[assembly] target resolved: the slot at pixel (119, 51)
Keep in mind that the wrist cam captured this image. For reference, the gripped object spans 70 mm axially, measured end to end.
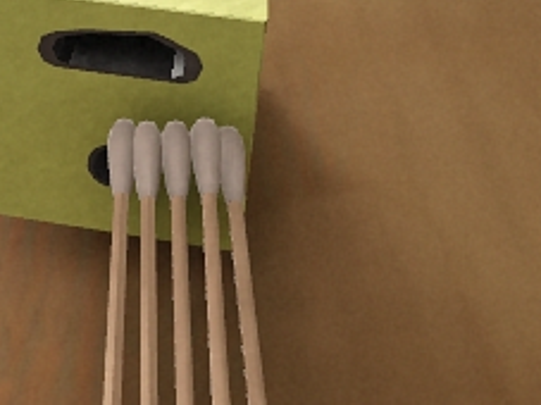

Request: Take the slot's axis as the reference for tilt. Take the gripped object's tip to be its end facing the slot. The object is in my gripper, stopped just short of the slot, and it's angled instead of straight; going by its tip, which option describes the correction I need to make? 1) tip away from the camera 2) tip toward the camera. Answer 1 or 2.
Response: 1
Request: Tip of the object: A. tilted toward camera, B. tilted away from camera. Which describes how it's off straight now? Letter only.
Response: A
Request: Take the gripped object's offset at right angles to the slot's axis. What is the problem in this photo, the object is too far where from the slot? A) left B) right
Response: B
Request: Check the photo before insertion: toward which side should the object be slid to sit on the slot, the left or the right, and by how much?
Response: The left, 11 mm
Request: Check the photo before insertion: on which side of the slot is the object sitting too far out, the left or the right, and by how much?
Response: The right, 11 mm
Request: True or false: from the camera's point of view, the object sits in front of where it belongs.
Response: False
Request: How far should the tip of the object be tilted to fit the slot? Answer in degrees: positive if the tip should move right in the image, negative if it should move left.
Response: +9°
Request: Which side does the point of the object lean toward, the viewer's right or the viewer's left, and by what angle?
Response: The viewer's left, 9°
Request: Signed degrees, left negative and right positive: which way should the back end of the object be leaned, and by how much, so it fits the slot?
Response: -9°
